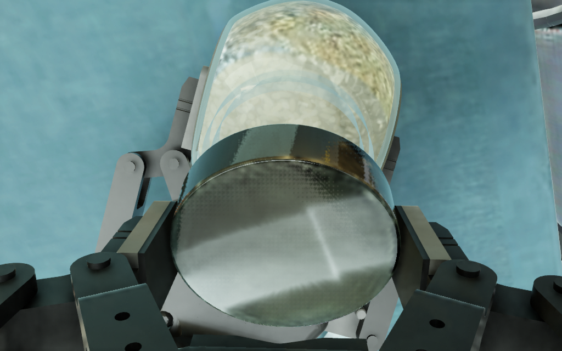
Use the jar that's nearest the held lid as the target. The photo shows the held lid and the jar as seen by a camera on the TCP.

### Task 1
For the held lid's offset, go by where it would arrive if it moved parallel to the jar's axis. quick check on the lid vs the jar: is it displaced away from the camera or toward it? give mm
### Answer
away from the camera, 5.6 mm
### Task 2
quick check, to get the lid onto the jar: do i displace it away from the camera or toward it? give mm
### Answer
toward the camera, 5.6 mm
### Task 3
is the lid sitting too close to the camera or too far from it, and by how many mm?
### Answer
too far from the camera, 5.6 mm
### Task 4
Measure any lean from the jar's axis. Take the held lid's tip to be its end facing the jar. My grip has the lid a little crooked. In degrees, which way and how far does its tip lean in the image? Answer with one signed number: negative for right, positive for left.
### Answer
2°
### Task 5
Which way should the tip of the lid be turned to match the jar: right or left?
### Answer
Right
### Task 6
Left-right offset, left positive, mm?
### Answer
-1.0 mm
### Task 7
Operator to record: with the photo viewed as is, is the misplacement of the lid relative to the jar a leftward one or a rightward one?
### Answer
Rightward
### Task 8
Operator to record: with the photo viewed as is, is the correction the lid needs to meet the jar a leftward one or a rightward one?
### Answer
Leftward
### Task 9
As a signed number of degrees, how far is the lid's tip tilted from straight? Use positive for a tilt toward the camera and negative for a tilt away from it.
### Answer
+11°
